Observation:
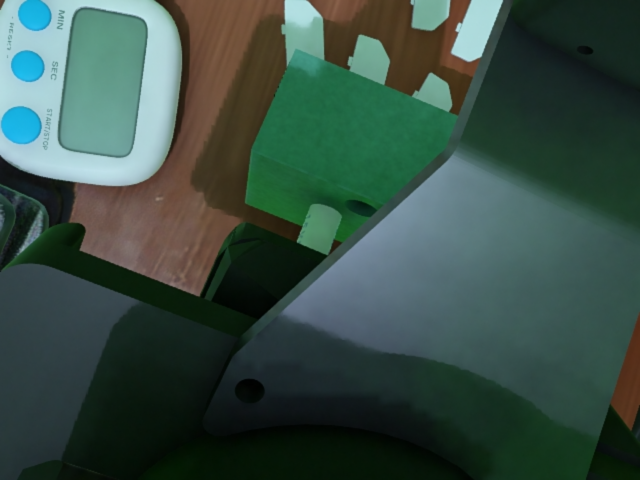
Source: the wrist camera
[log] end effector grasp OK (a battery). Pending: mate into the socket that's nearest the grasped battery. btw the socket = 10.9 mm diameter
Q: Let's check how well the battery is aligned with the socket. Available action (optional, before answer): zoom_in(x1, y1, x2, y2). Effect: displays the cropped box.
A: zoom_in(260, 120, 420, 280)
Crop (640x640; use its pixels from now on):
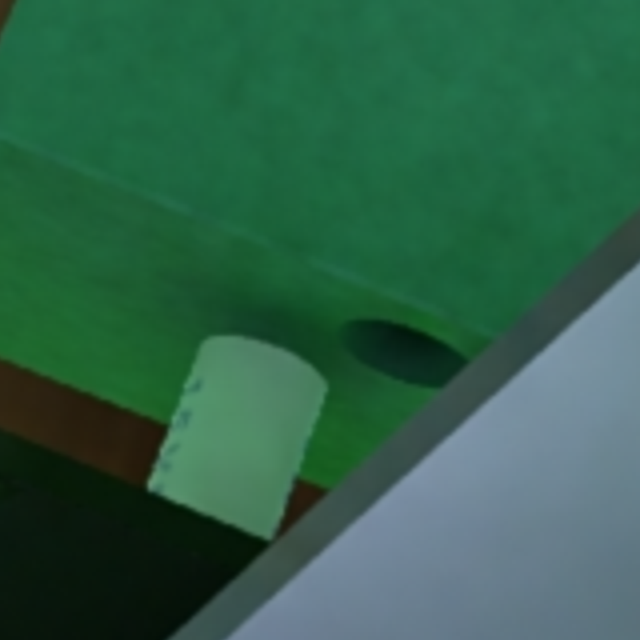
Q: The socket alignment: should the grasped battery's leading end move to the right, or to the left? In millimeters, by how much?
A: 10 mm right
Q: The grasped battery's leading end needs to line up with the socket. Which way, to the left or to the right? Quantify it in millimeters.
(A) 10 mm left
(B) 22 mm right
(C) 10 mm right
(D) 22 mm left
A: C
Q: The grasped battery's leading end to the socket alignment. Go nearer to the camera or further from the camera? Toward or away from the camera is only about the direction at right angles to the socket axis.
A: nearer
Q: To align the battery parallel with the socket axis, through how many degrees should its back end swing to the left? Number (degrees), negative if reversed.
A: 1
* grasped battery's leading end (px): (265, 362)
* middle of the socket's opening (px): (405, 354)
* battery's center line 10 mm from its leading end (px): (223, 478)
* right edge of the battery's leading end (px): (328, 385)
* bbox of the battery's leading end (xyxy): [202, 329, 329, 393]
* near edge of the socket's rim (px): (417, 329)
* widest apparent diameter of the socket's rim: 146 px
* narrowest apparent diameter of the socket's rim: 54 px
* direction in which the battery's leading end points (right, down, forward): [0.33, -0.89, 0.31]
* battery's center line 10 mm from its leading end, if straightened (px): (221, 477)
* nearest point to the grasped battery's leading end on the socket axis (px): (394, 386)
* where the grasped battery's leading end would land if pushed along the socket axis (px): (277, 332)
